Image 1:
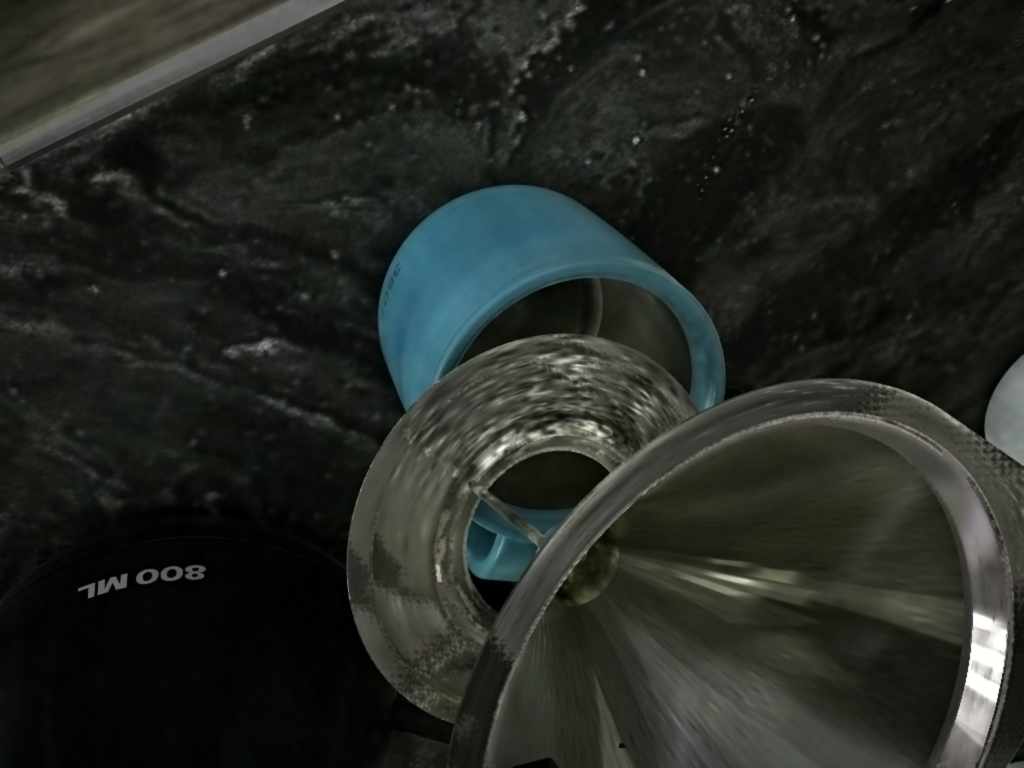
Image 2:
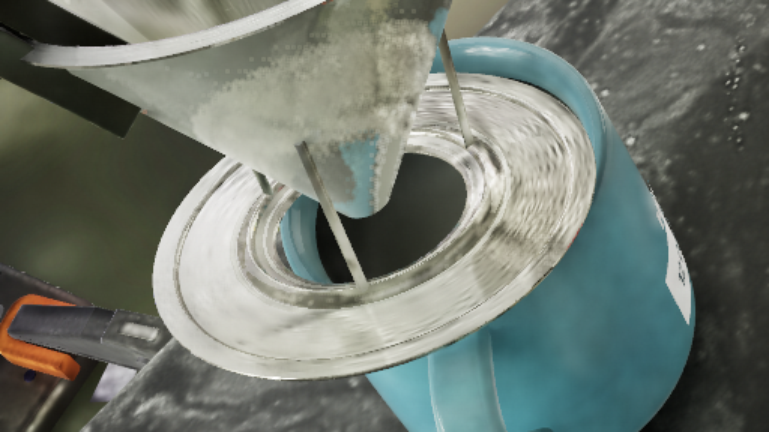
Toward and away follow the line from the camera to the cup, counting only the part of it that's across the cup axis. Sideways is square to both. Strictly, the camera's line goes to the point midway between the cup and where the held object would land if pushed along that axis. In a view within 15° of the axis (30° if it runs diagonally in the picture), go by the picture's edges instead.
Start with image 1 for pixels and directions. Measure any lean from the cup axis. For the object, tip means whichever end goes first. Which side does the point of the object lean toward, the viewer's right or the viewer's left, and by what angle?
The viewer's left, 14°

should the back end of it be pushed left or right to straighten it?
left

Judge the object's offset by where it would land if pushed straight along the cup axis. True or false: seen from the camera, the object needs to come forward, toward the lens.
True

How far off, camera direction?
11.2 mm too far from the camera.

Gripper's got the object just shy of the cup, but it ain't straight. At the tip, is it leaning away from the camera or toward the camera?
Away

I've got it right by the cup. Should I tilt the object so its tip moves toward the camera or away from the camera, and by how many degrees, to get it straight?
Tip toward the camera, 7°

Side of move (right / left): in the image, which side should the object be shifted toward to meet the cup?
Right

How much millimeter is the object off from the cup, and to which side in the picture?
23.6 mm to the left

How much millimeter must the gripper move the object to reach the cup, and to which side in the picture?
23.6 mm to the right
